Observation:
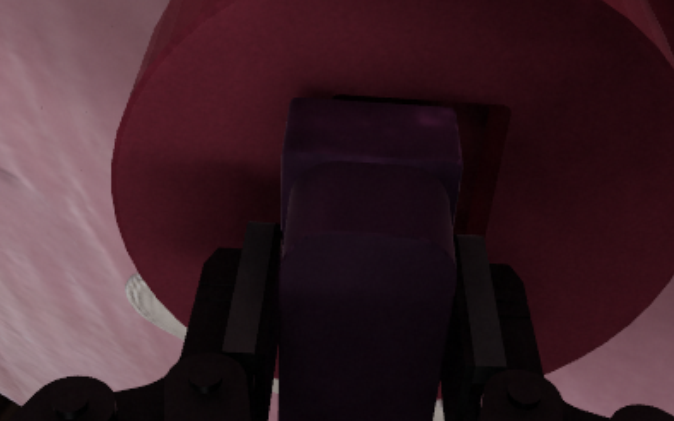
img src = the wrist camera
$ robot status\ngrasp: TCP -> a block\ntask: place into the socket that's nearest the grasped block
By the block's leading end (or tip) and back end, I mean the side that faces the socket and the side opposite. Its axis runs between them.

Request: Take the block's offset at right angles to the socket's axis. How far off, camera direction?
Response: 4 mm too close to the camera.
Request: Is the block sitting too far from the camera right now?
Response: No
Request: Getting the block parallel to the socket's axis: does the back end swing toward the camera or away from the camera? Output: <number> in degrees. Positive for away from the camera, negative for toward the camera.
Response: 6
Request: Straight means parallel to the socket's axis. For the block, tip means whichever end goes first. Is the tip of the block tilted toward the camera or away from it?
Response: away
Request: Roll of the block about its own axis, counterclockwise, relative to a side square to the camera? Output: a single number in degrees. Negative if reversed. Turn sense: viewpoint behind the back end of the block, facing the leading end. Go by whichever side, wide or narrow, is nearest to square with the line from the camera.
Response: -3
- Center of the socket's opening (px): (406, 227)
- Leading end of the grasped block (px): (362, 236)
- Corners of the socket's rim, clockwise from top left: (330, 93), (512, 105), (465, 332), (321, 324)
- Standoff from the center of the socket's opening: 0.7 cm
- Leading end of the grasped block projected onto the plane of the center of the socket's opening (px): (363, 212)
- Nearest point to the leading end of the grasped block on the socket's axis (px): (406, 251)
